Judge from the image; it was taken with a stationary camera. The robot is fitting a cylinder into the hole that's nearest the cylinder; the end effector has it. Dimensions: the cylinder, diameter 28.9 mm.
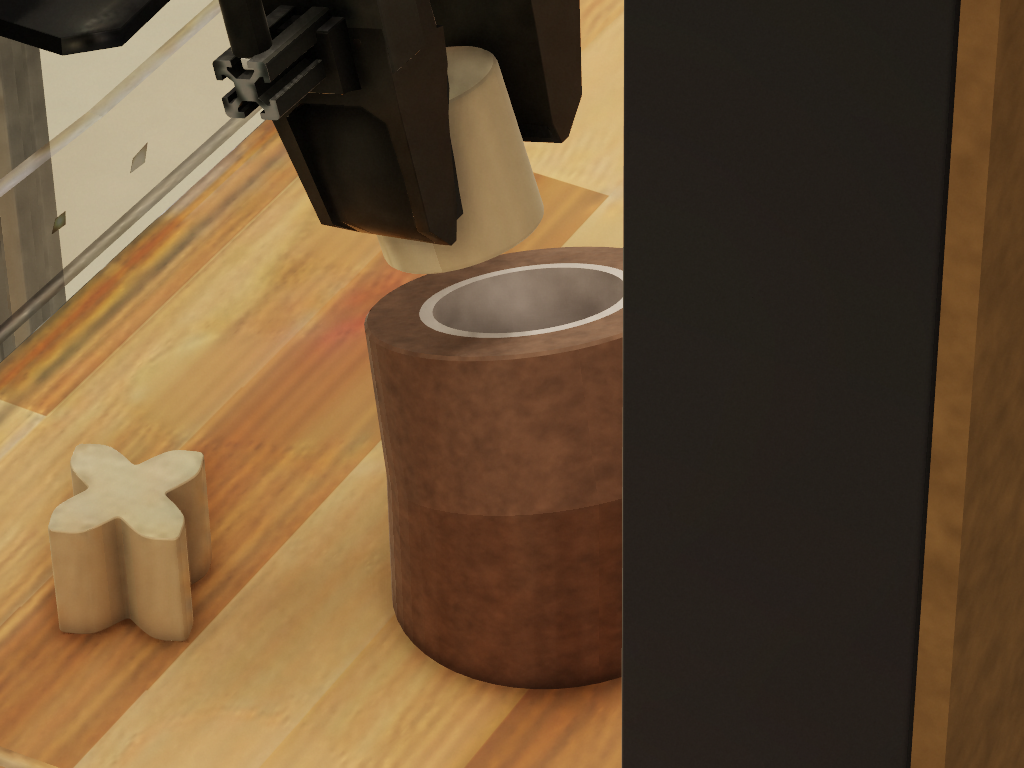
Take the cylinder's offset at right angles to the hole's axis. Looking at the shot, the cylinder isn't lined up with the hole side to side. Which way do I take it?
Right
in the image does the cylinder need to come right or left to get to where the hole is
right
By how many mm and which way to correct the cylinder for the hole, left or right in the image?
9.6 mm right
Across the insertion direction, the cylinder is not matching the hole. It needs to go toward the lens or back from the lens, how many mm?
Back from the lens, 8.9 mm.
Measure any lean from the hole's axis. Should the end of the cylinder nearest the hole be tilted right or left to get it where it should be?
left
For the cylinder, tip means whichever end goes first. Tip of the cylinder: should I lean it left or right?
Left.
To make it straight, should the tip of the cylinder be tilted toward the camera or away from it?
The tip should be tilted 6° toward the camera.
